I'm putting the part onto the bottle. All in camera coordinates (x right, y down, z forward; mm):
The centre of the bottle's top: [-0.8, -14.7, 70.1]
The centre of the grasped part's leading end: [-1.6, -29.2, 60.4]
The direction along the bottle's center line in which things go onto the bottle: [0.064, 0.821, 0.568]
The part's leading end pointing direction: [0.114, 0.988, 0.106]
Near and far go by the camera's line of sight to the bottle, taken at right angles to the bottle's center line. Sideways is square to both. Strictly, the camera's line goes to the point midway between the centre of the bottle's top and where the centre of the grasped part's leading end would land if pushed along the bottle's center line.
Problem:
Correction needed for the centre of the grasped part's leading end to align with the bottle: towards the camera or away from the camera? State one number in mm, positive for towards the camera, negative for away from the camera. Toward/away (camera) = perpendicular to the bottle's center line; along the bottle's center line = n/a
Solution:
0.3

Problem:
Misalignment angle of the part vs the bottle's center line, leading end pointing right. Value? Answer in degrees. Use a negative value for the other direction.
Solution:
2

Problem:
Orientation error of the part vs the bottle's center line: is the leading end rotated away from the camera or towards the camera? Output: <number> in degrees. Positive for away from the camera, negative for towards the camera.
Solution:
-29

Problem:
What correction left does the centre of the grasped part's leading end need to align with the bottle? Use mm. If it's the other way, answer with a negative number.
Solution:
0.4
